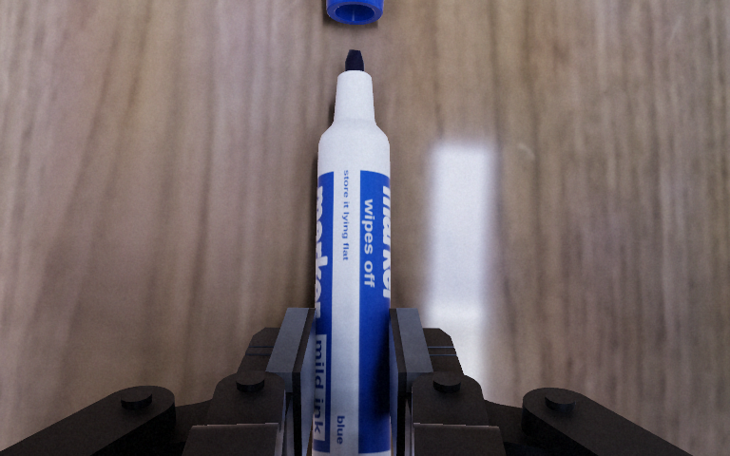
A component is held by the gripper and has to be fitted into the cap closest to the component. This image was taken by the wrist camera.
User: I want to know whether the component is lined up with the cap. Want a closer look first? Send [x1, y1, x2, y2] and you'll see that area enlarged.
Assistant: [230, 0, 440, 210]
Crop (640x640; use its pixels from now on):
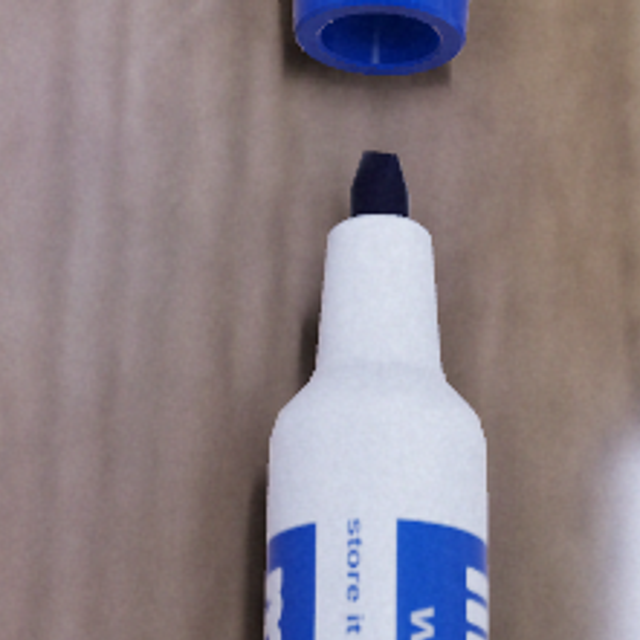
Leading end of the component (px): (374, 144)
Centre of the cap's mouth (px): (380, 41)
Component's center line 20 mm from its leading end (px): (372, 364)
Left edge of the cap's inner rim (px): (320, 38)
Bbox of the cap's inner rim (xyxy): [321, 14, 439, 66]
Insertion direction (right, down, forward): [0.03, -0.99, 0.11]
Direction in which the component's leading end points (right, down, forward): [0.00, -0.98, 0.20]
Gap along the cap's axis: 11 mm
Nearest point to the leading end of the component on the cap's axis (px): (376, 164)
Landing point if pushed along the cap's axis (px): (378, 18)
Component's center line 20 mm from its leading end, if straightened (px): (367, 371)

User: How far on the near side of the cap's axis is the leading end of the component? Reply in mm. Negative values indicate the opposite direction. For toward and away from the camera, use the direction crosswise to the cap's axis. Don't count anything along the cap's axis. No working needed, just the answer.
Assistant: 5

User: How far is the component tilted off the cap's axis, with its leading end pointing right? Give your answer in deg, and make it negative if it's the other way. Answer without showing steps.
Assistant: -1

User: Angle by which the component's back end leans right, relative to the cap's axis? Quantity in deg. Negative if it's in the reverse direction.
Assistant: 1

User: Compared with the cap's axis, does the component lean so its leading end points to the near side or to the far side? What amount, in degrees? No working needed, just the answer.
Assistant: 5 degrees to the far side

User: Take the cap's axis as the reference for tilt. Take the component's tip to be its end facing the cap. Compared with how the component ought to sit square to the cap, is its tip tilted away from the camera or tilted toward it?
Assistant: Away from the camera
